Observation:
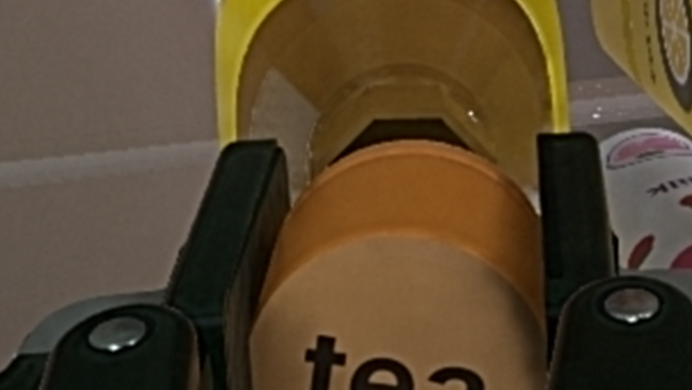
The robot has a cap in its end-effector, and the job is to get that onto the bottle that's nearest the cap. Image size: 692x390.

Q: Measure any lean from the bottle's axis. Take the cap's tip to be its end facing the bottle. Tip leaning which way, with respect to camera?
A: Toward the camera.
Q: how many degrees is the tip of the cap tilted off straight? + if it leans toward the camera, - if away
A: +12°
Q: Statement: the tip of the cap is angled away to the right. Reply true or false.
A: true
